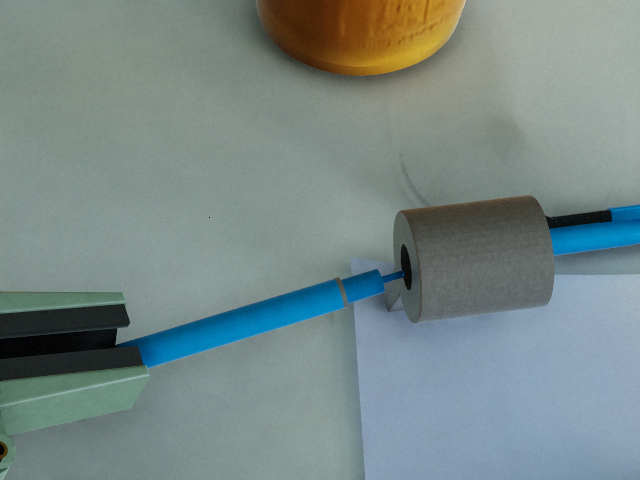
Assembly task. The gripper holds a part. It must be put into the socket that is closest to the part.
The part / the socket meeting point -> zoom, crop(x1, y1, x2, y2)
crop(300, 190, 440, 330)
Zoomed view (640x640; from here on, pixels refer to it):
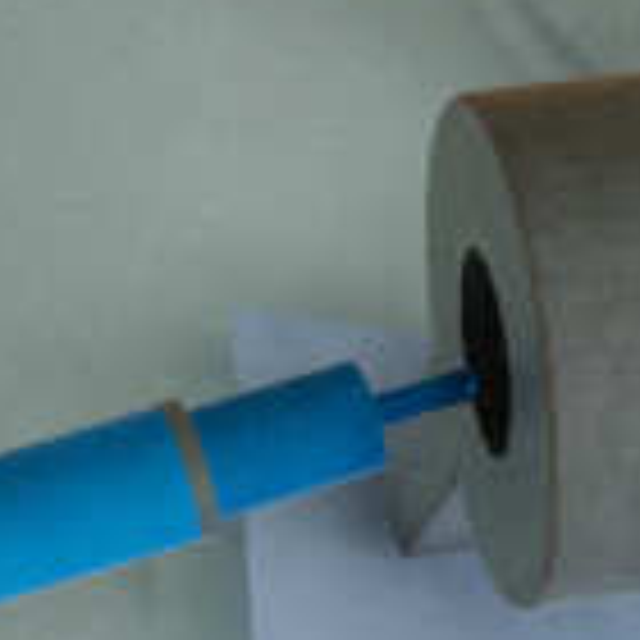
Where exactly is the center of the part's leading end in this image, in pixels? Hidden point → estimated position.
(478, 380)
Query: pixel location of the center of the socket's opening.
(485, 352)
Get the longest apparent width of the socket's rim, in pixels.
213 px
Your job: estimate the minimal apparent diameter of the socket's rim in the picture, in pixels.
44 px
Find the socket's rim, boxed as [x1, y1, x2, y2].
[460, 247, 511, 458]
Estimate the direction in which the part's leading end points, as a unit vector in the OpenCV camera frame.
[0.95, -0.28, 0.15]
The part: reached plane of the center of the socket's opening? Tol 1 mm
yes
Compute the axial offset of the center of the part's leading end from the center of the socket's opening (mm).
0.8 mm
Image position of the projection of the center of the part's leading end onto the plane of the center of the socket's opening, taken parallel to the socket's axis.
(488, 379)
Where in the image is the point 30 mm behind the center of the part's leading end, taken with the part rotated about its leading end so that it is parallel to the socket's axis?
(100, 428)
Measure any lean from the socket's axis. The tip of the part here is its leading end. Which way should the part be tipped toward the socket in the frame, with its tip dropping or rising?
dropping
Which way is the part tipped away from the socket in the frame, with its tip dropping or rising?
rising
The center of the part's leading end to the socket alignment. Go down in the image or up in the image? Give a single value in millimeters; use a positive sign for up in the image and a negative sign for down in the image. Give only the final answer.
2.1
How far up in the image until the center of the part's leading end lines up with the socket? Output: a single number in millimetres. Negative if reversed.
2.1
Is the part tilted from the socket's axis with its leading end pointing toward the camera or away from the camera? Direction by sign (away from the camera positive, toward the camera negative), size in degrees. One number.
0.1
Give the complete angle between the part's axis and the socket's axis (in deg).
9.6°
